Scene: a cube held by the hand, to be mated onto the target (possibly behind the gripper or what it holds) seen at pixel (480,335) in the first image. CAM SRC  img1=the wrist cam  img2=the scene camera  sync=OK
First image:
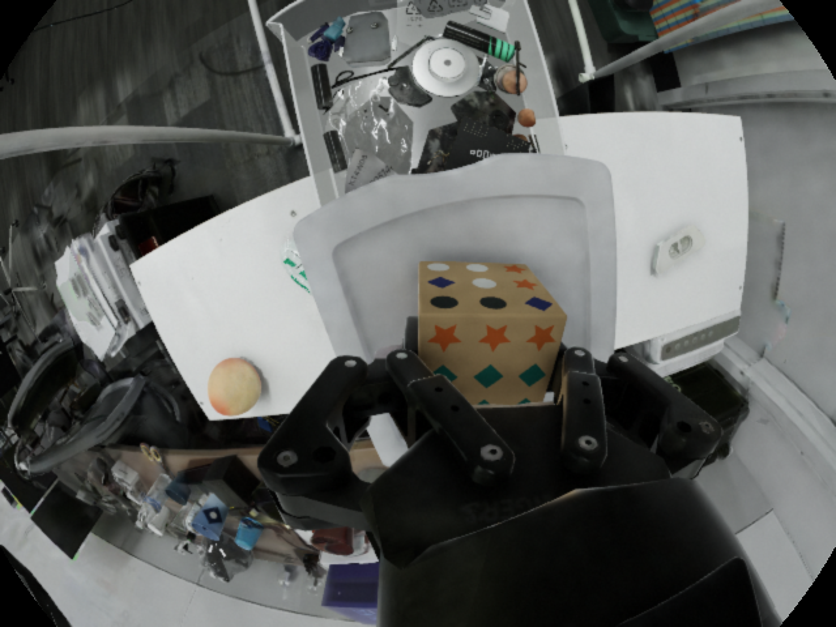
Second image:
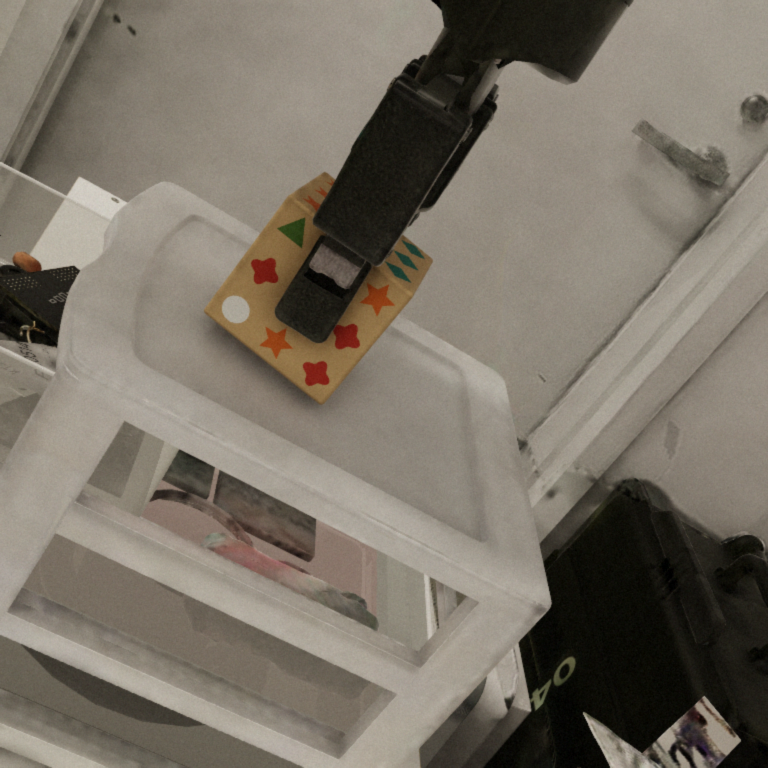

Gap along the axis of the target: 3.8 mm
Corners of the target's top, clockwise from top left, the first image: (327, 233), (580, 183), (584, 408), (399, 442)
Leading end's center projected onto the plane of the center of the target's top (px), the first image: (469, 307)
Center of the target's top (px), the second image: (317, 363)

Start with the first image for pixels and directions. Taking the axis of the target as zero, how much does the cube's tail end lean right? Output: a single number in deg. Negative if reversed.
1
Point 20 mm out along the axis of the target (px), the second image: (343, 326)

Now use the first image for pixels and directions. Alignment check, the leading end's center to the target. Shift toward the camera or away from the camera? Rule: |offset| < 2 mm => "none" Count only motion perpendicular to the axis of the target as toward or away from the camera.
Away

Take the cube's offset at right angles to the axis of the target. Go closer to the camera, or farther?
Farther.
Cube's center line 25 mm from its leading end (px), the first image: (476, 334)
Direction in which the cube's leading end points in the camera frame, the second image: [-0.60, 0.71, 0.36]
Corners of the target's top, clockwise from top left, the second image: (176, 207), (462, 371), (487, 549), (108, 352)
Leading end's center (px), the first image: (469, 310)

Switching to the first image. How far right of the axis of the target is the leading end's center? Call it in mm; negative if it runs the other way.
-2.2

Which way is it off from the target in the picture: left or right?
Left
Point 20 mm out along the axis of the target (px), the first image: (484, 353)
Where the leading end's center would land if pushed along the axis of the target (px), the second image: (276, 345)
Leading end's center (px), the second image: (281, 338)

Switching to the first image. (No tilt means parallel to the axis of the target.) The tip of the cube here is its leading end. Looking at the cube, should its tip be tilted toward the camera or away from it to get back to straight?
away

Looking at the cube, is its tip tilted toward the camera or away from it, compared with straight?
toward

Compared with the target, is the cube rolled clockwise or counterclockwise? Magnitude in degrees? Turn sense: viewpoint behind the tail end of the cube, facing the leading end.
14° clockwise

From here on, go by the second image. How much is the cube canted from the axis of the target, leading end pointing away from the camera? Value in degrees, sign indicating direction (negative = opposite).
-2
